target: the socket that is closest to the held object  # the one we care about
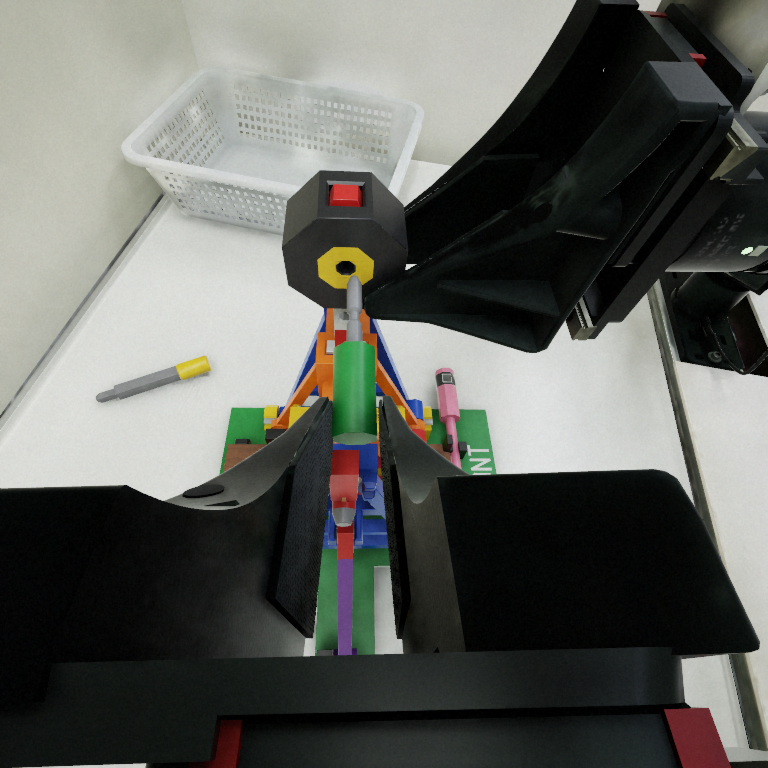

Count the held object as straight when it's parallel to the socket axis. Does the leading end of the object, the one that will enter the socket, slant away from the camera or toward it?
toward
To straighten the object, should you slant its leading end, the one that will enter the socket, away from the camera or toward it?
away
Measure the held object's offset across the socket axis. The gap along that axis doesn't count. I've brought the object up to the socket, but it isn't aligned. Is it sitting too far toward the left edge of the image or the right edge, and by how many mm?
The right edge, 3.3 mm
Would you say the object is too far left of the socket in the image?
No
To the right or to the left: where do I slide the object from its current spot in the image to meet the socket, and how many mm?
To the left, 3.3 mm
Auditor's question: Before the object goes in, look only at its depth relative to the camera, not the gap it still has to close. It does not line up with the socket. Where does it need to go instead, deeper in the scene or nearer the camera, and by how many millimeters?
Nearer the camera, 1.5 mm
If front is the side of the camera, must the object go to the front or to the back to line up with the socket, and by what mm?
To the front, 1.5 mm.
